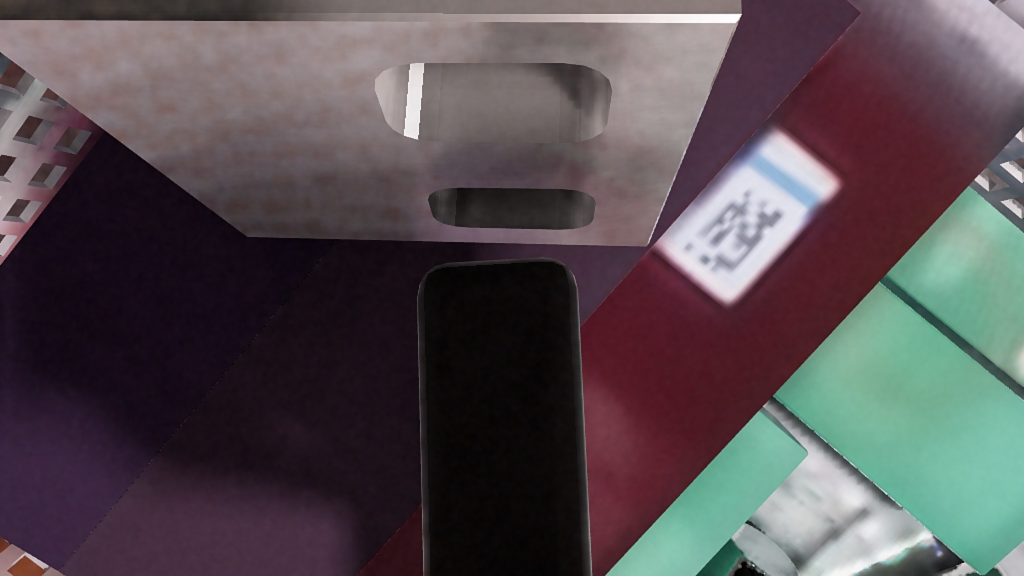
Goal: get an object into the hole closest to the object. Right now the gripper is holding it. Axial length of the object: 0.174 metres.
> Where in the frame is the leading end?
[496, 266]
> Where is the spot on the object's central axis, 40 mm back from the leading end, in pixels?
[506, 545]
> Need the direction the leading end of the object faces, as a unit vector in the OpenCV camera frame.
[-0.04, -0.97, 0.22]
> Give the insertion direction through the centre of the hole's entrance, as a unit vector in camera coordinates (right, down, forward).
[0.04, -0.97, 0.24]
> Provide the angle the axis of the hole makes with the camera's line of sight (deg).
70°
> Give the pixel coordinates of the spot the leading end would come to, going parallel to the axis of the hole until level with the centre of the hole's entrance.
[498, 218]
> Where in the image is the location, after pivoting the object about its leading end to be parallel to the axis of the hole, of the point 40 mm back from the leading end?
[482, 545]
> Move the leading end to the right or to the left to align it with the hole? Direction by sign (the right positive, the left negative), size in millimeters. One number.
1.8
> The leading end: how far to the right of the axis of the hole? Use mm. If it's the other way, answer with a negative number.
-1.8
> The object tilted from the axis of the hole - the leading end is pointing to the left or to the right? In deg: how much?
left, 5°
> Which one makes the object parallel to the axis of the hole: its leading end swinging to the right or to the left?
right
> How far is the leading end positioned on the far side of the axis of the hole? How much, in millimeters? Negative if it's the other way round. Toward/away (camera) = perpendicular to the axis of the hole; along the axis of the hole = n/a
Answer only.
4.0
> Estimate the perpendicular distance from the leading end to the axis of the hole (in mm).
4.4 mm
